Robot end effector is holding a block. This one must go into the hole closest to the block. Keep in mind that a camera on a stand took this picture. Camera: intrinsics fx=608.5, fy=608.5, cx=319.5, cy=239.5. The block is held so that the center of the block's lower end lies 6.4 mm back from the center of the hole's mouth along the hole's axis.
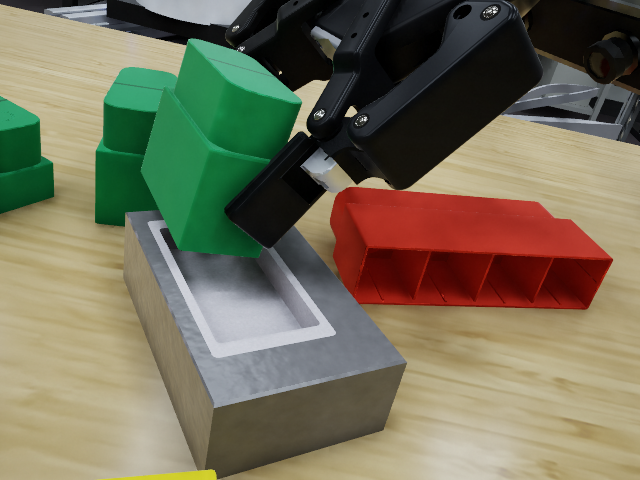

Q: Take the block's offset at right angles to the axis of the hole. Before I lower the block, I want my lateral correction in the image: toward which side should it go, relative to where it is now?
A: The right.
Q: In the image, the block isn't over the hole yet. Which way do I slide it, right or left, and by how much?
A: Right, 16.7 mm
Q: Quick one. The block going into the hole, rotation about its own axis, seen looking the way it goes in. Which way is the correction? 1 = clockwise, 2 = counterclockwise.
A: 2
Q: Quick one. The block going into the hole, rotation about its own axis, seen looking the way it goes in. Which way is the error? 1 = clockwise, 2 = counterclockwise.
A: 1
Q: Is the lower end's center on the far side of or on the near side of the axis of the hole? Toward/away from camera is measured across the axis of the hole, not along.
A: Far side
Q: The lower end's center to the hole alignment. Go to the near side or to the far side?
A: Near side
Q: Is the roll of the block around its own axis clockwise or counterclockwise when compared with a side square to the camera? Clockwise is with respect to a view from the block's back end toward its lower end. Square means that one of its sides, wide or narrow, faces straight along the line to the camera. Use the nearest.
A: Counterclockwise
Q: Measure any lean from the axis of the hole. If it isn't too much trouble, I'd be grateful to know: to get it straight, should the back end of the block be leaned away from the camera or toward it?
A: Toward
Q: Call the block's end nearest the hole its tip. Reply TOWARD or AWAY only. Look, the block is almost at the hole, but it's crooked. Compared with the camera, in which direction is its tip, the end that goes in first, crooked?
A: TOWARD
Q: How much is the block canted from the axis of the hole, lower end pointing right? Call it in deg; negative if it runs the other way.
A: -11
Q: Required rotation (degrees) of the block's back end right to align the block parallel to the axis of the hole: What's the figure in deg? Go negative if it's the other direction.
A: -11
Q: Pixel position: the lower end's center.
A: [196, 211]
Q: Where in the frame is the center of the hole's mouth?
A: [234, 273]
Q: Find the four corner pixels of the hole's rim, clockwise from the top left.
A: [158, 228], [246, 221], [321, 324], [217, 344]
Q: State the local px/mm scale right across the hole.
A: 2.8
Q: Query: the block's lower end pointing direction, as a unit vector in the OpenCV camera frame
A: [-0.36, 0.85, 0.39]
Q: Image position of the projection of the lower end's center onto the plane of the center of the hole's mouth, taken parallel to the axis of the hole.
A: [194, 225]
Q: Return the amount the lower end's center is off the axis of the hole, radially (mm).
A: 34.2
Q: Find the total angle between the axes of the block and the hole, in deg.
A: 12
